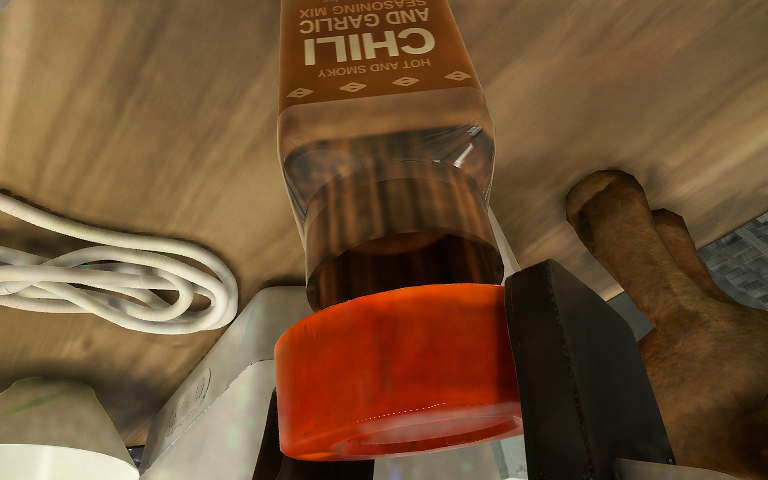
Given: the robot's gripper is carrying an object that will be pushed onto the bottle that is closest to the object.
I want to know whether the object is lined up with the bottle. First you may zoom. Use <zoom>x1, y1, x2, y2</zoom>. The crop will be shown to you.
<zoom>200, 100, 580, 480</zoom>
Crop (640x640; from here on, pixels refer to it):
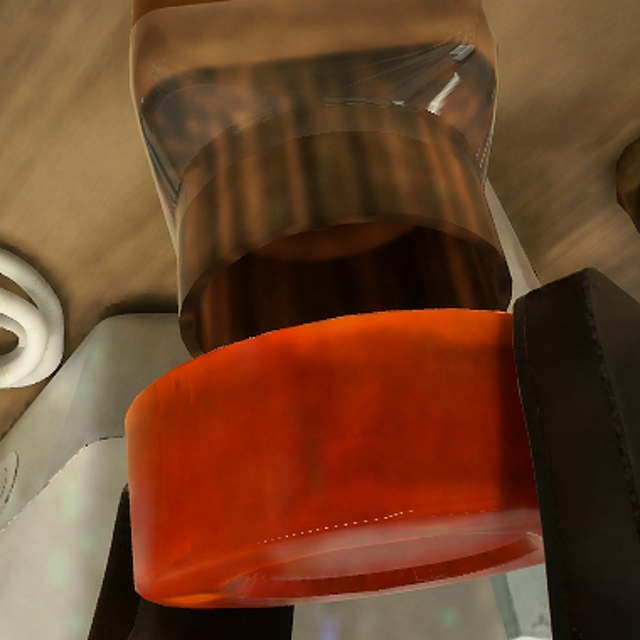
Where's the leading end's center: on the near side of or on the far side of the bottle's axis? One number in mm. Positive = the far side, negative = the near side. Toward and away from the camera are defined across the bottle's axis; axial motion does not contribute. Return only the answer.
-5.1
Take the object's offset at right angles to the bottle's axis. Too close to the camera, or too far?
Too close.
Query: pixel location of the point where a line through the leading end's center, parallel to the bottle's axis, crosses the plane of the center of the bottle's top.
[340, 294]
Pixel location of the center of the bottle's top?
[346, 318]
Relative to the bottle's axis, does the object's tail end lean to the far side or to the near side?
far side
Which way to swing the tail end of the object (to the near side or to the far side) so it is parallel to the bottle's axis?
near side
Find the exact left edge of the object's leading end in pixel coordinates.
[134, 439]
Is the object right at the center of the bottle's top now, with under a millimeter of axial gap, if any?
no
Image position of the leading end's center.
[358, 405]
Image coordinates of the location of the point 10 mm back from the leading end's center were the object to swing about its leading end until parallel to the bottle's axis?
[373, 504]
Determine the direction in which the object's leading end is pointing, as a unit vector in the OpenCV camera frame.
[-0.12, -0.86, 0.49]
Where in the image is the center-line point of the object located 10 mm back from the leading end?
[374, 509]
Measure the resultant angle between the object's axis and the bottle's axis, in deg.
9
